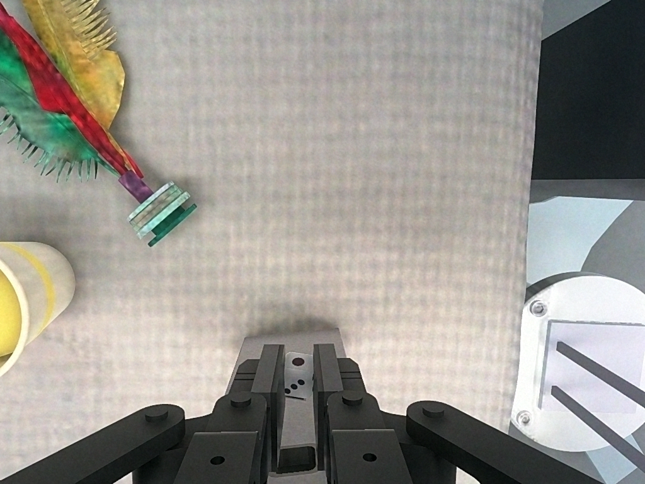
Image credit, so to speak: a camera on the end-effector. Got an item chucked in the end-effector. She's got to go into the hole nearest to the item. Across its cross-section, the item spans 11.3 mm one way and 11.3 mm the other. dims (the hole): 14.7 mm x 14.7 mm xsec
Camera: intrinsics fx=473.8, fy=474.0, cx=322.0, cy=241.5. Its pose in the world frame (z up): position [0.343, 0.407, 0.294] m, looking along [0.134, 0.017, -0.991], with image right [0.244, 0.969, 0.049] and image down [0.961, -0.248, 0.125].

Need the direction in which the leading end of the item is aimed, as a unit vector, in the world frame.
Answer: [0.92, -0.23, -0.33]
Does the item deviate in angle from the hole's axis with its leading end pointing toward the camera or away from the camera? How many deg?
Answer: Away, 20°
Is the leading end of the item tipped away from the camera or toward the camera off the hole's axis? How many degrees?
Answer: Away, 20°
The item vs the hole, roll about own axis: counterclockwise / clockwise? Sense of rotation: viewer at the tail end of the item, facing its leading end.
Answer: Clockwise
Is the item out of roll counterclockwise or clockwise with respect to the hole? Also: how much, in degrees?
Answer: Clockwise, 15°
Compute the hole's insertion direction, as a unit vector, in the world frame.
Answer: [0.99, -0.16, 0.00]
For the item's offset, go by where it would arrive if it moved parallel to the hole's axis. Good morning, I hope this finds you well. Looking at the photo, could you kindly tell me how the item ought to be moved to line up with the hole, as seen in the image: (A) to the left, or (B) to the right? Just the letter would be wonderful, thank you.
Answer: A
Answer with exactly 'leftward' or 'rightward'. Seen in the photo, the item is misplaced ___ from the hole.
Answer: rightward
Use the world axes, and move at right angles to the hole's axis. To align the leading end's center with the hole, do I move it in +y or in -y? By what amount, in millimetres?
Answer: -y, 4 mm
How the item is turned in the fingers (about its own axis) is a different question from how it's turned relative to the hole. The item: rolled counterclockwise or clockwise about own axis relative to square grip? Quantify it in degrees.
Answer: Clockwise, 14°
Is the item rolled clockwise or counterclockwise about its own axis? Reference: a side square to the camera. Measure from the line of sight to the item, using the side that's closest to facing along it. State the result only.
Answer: Clockwise
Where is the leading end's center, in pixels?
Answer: (298, 387)
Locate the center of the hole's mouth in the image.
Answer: (294, 459)
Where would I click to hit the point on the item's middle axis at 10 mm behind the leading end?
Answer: (298, 364)
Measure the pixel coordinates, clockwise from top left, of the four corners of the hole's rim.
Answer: (274, 449), (314, 445), (316, 469), (272, 474)
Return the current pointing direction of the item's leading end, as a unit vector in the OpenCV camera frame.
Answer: [-0.02, 0.89, 0.45]
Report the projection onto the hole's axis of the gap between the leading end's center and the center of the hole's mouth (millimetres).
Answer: 26 mm
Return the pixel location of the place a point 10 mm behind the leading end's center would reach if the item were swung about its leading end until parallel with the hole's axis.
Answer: (295, 359)
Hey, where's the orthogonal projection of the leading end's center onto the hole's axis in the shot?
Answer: (287, 388)
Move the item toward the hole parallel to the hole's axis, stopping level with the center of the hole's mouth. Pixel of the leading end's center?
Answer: (305, 458)
